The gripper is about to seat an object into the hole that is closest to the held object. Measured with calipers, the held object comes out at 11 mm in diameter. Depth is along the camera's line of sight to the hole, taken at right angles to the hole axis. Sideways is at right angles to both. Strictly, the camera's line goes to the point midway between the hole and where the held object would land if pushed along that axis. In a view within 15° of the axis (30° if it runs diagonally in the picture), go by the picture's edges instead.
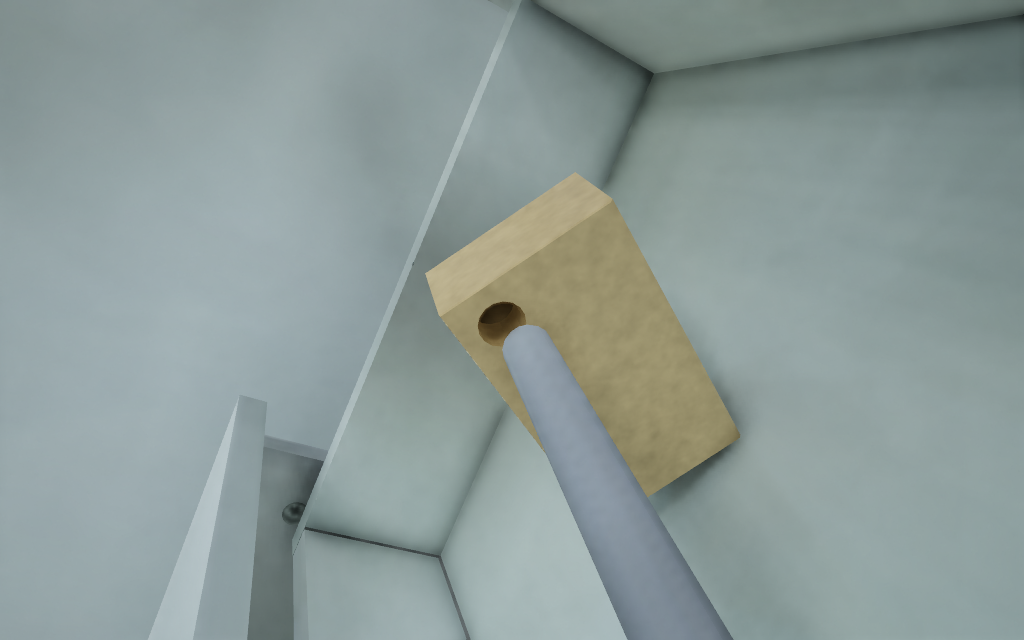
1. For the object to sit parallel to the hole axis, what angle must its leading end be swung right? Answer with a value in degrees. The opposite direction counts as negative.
-0.7
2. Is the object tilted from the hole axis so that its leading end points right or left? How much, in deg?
Right, 0.7°
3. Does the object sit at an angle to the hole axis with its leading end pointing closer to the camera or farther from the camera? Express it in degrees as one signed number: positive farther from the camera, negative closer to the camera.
0.7
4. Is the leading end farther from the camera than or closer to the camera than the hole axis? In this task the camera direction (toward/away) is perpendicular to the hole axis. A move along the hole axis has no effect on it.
Closer
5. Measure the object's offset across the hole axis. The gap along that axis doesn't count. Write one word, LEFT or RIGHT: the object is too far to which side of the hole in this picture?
RIGHT
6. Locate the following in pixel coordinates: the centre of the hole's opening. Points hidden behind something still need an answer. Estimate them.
[502, 324]
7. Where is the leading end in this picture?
[525, 344]
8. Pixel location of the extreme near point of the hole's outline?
[491, 304]
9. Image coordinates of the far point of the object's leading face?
[534, 362]
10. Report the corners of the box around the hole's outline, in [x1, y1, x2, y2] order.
[477, 301, 526, 346]
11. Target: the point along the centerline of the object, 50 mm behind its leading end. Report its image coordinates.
[598, 485]
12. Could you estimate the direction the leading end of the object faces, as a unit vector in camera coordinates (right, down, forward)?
[-0.21, -0.41, 0.89]
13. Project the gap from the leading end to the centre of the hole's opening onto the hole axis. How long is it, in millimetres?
20.1 mm
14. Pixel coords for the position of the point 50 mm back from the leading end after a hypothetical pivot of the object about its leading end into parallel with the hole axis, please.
[603, 486]
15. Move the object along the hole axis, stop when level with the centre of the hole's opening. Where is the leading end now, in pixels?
[505, 307]
